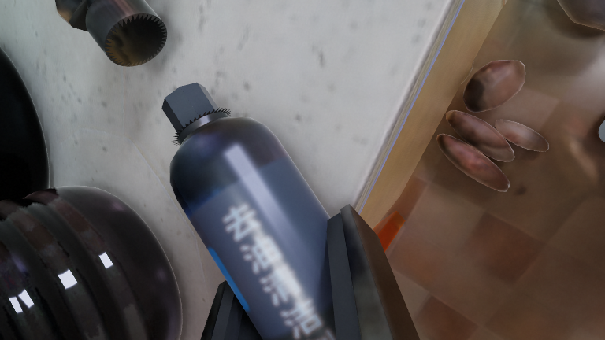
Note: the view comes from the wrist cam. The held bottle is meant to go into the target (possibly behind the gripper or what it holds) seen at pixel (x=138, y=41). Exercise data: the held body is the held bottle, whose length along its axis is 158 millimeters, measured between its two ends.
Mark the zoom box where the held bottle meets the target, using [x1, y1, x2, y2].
[0, 0, 300, 300]
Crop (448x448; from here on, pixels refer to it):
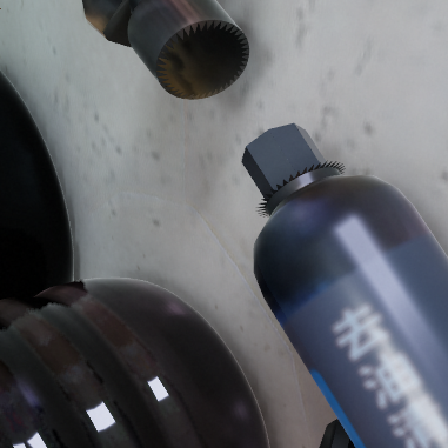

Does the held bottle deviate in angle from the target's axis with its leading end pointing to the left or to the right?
right

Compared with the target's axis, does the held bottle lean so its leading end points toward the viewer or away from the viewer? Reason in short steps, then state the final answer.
If it were straight, the held bottle would be seen about 59° from end-on
It's seen about 65° from end-on
Its tail end leans 65 - 59 = 6° away from the viewer, so its leading end points toward the viewer
Answer: toward
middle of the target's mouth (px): x=206, y=62
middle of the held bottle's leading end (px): x=274, y=145
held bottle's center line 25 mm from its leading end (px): x=318, y=215
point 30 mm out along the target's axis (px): x=261, y=131
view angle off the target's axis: 49°
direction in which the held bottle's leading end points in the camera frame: [-0.55, -0.83, 0.08]
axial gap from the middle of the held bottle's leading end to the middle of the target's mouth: 36.2 mm
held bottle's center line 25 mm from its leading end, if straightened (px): x=324, y=207
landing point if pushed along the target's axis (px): x=206, y=61
